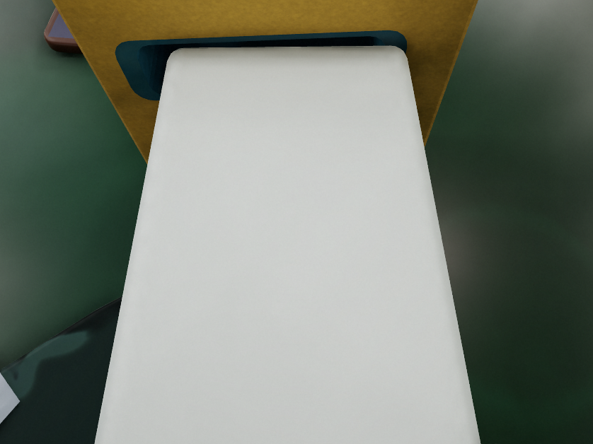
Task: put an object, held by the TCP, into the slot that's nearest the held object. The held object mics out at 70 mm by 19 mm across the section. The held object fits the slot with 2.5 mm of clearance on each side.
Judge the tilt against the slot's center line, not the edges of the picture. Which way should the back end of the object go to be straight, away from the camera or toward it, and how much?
Away from the camera, 5.1 degrees.

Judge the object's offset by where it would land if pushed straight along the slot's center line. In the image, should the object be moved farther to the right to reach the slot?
No

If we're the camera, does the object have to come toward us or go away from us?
away from us

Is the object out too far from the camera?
No

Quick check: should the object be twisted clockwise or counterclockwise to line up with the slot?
counterclockwise
